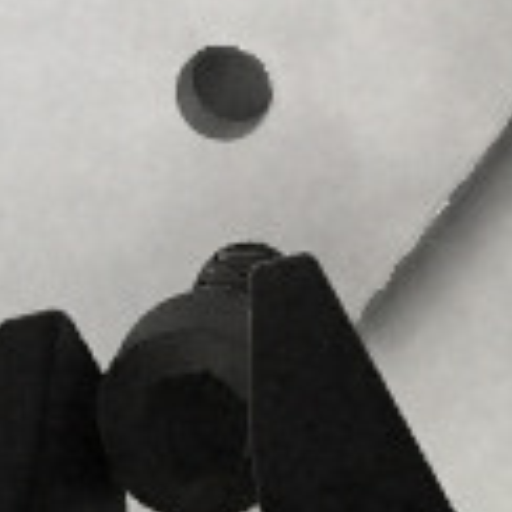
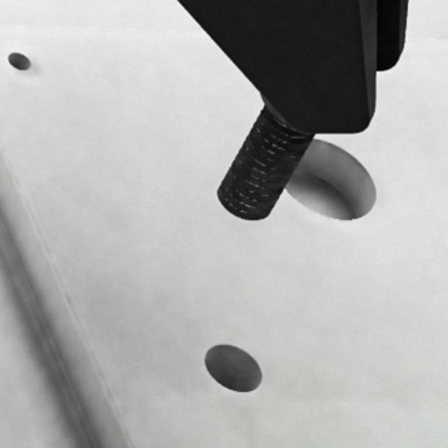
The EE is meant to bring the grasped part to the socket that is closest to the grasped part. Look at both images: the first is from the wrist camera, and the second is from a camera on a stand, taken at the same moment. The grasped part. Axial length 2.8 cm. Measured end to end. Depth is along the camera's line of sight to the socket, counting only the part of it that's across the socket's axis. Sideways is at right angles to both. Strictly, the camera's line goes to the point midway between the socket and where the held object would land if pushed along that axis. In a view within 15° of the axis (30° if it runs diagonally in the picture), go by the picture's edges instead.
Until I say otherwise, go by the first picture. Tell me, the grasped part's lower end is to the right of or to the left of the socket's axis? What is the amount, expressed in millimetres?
6 mm right
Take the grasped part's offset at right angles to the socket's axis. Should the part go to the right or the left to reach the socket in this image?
The left
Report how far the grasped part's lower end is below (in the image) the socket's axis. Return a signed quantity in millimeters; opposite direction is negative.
10
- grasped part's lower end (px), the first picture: x=250, y=291
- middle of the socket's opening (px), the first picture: x=224, y=93
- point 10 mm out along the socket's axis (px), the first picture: x=208, y=112
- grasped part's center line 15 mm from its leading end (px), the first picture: x=224, y=355
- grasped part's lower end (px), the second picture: x=243, y=201
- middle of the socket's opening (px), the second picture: x=233, y=368
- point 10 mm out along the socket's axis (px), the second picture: x=260, y=323
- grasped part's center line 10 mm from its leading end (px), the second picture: x=271, y=152
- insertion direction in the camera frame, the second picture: [-0.39, 0.67, 0.64]
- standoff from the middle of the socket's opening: 31 mm
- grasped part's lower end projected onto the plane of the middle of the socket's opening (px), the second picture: x=159, y=346
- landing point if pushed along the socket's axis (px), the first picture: x=290, y=197
